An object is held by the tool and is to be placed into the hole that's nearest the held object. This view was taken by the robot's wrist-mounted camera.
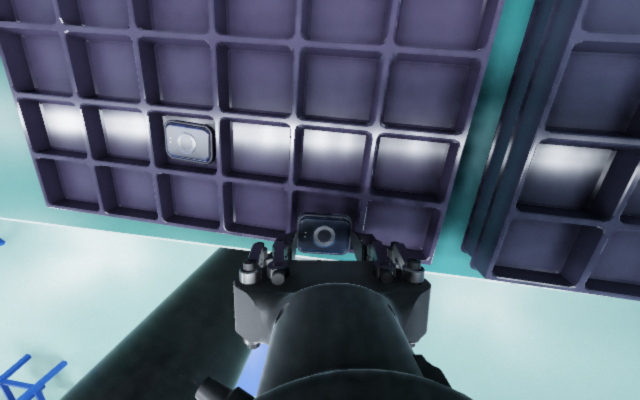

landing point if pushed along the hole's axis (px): (325, 227)

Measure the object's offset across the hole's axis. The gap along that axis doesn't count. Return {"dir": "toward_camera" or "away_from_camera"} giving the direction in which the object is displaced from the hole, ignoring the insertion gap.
{"dir": "away_from_camera"}

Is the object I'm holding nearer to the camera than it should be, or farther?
It's farther than it should be.

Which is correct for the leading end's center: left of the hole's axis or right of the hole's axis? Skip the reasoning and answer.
right

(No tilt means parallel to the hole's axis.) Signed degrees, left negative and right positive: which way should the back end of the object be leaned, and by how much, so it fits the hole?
-7.6°

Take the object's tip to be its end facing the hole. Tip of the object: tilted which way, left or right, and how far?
7.6° to the left
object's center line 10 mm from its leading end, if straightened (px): (322, 237)
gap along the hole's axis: 0.97 cm

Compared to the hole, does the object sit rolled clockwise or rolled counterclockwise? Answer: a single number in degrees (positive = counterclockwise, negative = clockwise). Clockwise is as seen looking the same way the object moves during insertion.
1.1
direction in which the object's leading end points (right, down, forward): [-0.02, -0.22, 0.98]
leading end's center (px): (323, 232)
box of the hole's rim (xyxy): [289, 189, 363, 251]
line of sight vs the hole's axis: 24.8°

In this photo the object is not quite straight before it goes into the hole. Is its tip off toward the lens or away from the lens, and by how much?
Away from the lens, 8.5°

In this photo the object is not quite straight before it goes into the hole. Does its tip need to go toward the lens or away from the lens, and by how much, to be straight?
Toward the lens, 8.5°
